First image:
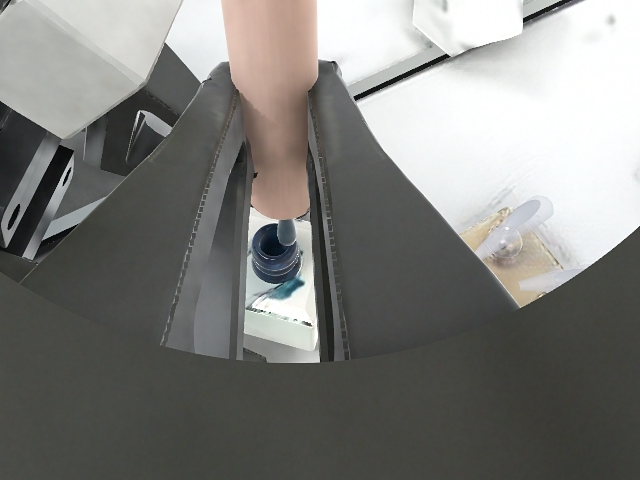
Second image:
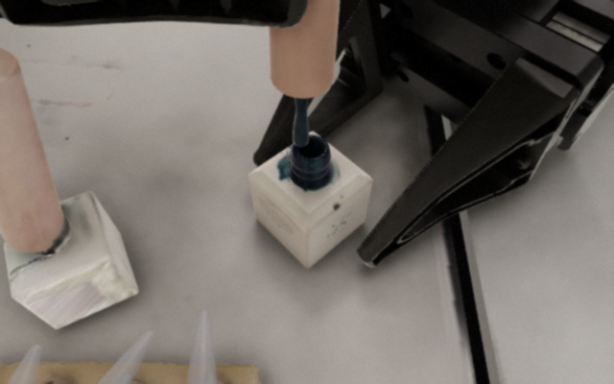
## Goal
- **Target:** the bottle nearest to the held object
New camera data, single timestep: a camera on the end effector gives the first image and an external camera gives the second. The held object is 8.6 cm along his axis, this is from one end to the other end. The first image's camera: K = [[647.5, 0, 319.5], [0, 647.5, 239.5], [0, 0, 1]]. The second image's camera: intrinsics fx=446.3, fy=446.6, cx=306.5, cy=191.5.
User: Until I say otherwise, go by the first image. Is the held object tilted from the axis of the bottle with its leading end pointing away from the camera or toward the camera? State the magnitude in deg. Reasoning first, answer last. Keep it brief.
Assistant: Leading end at [287, 240]
50 mm back along its center line: [278, 117]
If it were straight, that would be at [278, 124]
The difference has a component of 6.7 px away from the camera
At about 4.64 px/mm, that's 6.7 / 4.64 = 1.4 mm
Its top leans asin(1.4 / 50) = 2° that way, so its leading end points toward the camera
Final answer: 2° toward
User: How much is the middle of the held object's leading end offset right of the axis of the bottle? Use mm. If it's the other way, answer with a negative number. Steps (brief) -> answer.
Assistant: Leading end at [287, 240], bottle at [274, 241]
Gap along the axis ≈ 4.1 mm
Pushed straight in, it lands at [287, 246]
Its miss has a component of 13.2 px right
Scale that way ≈ 3.92 px/mm
Offset = 13.2 / 3.92 = 3.4 mm
Final answer: +3.4
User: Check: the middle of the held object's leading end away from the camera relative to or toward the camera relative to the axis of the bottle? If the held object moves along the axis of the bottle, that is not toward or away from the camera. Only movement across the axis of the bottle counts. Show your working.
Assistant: The first image: leading end at [287, 240], bottle at [274, 241]
The second image: leading end at [300, 143], bottle at [310, 147]
Let g be the gap along the axis, d the offset away from the first image's camera, and s the offset to the right in the first image
s ≈ 3.4 mm
In the first image it looks 0.0 mm out along the axis: 0.41 g + 0.91 d - 0.02 s = 0.0
In the second image it looks 1.0 mm out along the axis: 0.66 g - 0.31 d - 0.68 s = 1.0
Solving: g = 4.2 mm, d = -1.8 mm
Final answer: Toward
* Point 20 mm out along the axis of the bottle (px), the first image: [269, 205]
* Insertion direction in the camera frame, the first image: [-0.01, 0.41, 0.91]
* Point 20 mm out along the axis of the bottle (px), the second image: [311, 97]
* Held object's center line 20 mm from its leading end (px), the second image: [301, 92]
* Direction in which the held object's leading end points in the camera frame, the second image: [-0.03, 0.57, 0.82]
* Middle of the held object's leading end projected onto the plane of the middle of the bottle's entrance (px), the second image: [300, 153]
